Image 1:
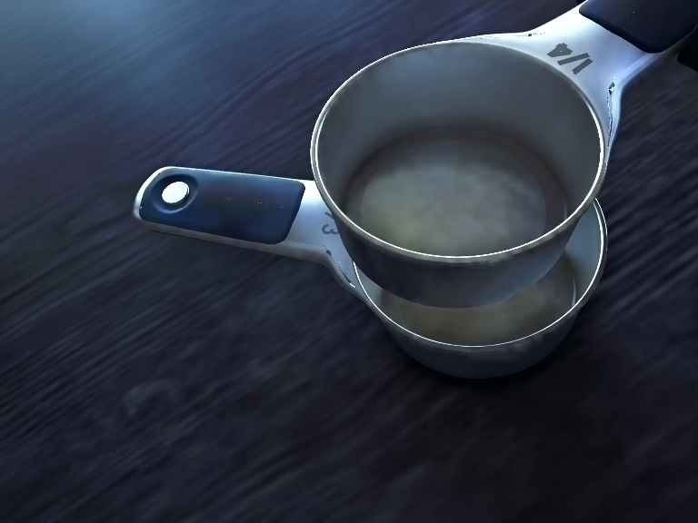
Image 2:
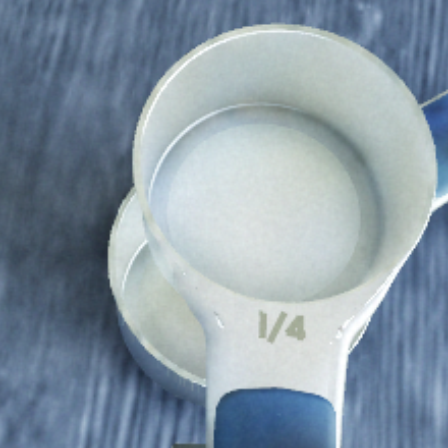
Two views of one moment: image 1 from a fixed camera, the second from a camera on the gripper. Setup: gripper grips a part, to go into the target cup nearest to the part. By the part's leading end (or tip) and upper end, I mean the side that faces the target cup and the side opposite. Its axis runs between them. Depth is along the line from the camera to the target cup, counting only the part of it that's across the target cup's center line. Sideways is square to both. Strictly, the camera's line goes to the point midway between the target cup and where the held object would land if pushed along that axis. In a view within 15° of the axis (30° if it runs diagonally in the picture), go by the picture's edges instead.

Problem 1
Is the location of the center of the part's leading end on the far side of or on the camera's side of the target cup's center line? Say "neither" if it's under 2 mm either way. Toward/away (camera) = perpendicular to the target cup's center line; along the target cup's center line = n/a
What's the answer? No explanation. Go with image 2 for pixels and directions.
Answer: far side
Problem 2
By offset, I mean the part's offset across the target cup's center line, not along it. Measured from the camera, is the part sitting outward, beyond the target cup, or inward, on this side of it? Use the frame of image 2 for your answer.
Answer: Outward
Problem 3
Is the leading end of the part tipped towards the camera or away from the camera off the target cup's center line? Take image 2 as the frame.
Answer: away
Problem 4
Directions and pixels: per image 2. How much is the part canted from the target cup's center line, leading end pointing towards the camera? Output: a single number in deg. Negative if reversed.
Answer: -5
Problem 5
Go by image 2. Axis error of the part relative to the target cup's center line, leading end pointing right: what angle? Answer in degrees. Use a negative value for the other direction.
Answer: 1
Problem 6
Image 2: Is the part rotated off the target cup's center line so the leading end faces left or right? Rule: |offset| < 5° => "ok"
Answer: ok
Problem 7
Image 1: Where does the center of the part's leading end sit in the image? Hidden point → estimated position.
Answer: [451, 210]
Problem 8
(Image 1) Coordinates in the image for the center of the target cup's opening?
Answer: [472, 233]
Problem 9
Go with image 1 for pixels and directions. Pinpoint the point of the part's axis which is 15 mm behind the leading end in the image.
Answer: [453, 169]
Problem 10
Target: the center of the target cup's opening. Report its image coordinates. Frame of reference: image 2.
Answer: [245, 262]
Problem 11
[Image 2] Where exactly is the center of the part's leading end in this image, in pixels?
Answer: [263, 215]
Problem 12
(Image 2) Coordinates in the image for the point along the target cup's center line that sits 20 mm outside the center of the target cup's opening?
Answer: [264, 223]
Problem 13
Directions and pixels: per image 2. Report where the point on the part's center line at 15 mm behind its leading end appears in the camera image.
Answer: [276, 185]
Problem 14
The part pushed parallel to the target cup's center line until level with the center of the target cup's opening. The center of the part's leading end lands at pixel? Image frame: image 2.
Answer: [249, 243]
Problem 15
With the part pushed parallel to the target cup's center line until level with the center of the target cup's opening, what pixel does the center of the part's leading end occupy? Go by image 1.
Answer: [455, 243]
